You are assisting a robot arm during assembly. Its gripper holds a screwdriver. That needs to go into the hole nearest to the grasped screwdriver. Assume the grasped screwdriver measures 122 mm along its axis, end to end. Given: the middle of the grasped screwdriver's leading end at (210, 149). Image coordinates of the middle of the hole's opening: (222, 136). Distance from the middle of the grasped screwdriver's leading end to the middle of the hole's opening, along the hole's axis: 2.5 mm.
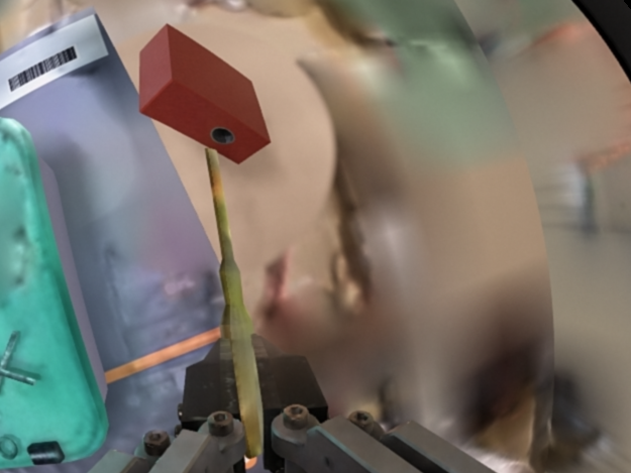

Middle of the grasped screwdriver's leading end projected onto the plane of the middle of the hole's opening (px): (209, 145)
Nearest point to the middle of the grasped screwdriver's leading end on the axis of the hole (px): (223, 140)
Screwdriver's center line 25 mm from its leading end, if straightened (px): (218, 197)
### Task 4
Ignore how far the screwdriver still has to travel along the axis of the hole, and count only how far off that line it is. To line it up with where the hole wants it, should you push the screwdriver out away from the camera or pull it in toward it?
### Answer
Pull in
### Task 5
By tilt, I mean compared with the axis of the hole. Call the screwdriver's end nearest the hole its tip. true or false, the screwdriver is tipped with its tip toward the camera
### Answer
true
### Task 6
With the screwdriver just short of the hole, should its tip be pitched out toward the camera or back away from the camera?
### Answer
Back away from the camera
